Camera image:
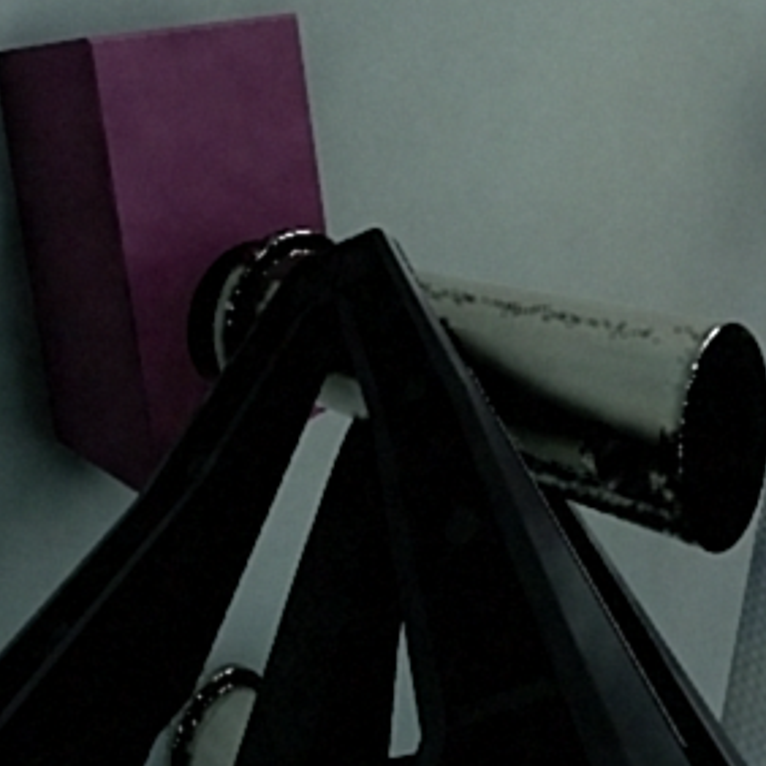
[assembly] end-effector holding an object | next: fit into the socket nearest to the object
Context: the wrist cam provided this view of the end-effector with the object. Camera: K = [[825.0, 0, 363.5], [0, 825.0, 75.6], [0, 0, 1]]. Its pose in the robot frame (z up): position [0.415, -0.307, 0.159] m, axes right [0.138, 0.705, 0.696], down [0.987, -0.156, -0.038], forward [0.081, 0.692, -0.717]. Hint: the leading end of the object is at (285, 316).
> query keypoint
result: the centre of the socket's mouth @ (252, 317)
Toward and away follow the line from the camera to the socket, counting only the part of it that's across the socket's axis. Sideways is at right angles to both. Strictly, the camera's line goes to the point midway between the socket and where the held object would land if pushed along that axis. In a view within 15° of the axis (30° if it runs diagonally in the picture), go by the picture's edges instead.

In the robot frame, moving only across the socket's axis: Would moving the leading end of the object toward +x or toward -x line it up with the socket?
+x

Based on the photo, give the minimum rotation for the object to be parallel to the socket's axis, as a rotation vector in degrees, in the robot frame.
[0, 0, 0]

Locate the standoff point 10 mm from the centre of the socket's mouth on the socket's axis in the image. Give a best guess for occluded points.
(288, 327)

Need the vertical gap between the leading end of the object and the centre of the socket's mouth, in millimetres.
23.3 mm

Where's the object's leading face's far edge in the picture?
(345, 333)

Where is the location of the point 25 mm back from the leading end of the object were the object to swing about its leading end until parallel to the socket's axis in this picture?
(411, 350)

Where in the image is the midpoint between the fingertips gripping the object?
(392, 311)

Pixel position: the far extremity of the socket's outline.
(307, 331)

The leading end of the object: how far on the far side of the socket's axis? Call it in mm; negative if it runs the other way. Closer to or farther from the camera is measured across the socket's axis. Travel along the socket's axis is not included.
-12.7

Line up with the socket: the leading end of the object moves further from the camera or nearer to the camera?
Further

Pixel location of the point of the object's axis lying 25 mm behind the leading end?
(410, 349)

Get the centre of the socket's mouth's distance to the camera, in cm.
15.3 cm

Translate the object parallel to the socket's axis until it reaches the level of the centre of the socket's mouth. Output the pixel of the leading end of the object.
(197, 292)

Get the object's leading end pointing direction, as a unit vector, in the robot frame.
[0.01, 0.00, -1.00]

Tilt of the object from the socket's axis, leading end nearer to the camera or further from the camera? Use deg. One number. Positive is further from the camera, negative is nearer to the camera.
0

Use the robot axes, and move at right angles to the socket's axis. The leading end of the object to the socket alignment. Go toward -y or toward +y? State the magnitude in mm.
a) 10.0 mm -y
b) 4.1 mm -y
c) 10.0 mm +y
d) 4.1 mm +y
c

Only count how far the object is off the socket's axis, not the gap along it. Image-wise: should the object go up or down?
Down

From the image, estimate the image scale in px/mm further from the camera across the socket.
4.4

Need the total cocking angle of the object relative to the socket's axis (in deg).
0 degrees
